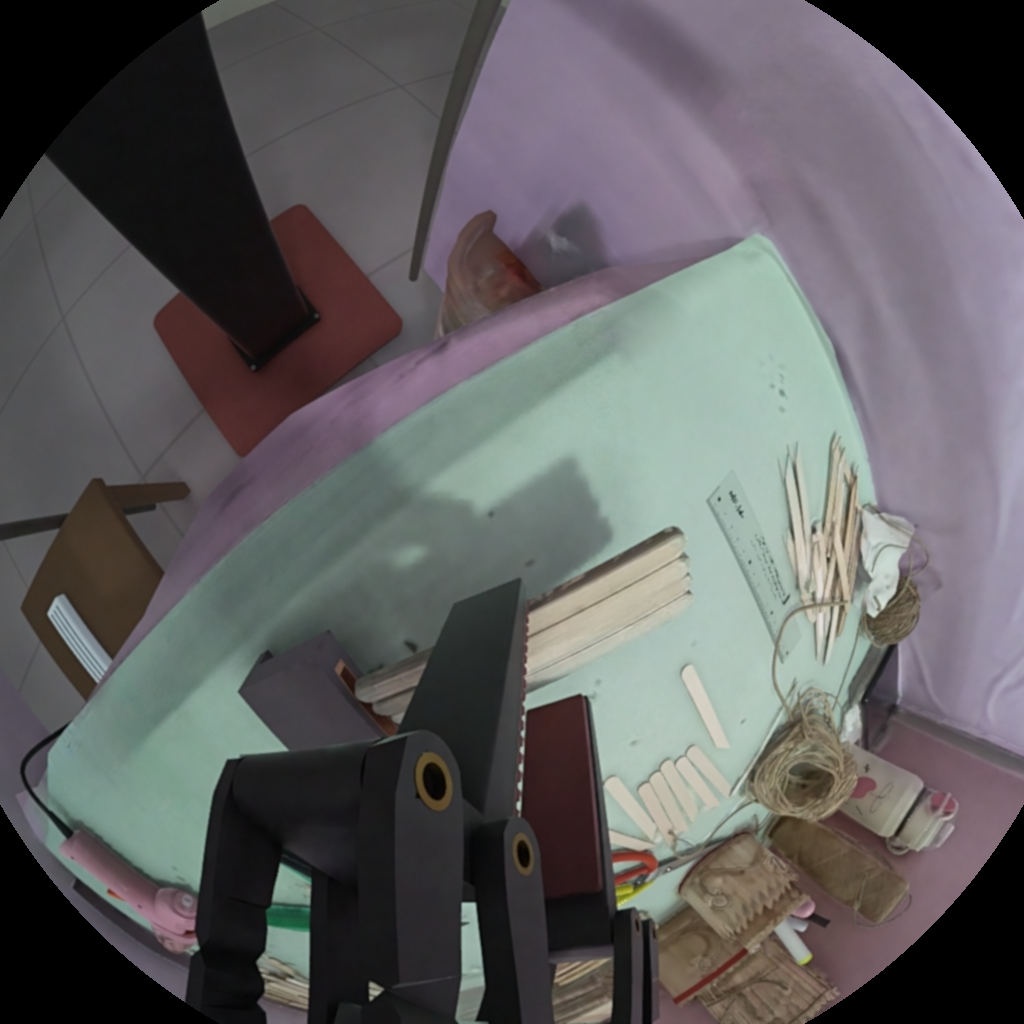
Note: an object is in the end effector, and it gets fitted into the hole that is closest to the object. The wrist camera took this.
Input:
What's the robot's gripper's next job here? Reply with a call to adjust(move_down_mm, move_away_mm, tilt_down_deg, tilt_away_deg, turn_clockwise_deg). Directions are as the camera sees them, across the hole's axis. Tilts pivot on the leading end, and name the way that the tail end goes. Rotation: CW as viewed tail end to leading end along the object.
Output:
adjust(0.6, -0.5, -1, 1, 24)
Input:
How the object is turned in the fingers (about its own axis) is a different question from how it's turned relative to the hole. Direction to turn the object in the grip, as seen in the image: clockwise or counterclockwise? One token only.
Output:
clockwise
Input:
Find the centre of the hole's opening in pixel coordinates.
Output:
[381, 719]
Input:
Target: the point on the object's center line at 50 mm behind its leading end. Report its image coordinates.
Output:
[513, 662]
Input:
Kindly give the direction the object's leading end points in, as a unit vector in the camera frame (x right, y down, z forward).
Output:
[-0.89, 0.46, 0.04]
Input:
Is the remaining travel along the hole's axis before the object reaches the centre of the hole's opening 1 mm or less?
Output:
No
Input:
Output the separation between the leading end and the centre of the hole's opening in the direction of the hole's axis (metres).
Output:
0.0030 m
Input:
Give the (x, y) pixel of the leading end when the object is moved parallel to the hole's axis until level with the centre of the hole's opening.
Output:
[381, 717]
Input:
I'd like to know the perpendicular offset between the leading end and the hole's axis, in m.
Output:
0.0007 m
